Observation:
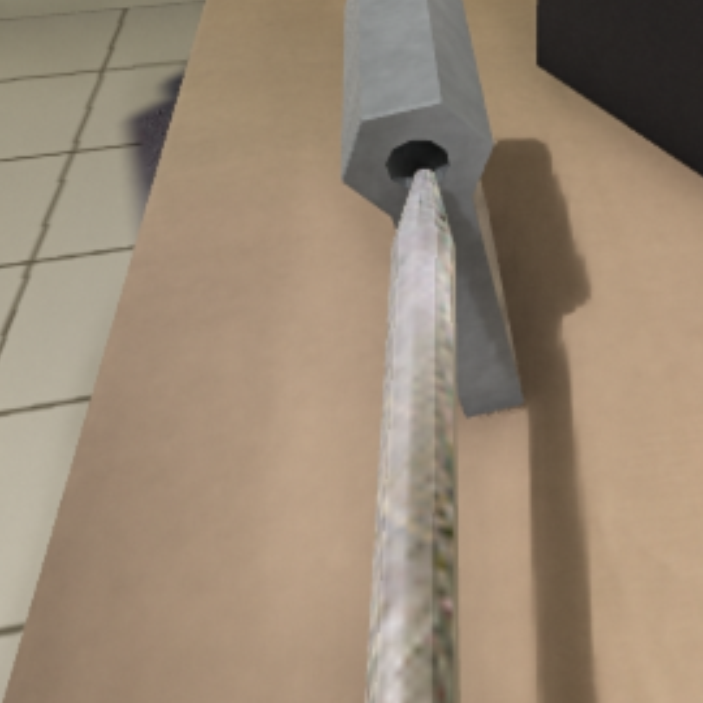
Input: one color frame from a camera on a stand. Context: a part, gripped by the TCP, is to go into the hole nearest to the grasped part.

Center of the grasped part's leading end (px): x=425, y=176
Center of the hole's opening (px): x=418, y=164
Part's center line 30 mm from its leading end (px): x=419, y=488
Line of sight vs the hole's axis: 38 degrees
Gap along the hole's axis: 1.7 mm
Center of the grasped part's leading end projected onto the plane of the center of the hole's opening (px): x=424, y=165
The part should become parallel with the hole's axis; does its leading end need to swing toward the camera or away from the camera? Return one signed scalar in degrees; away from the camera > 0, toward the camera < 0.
+8
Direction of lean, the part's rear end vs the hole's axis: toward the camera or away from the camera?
Away
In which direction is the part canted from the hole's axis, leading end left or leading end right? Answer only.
Right
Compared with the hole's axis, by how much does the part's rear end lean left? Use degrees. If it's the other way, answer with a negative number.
+5
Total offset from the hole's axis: 0.6 mm
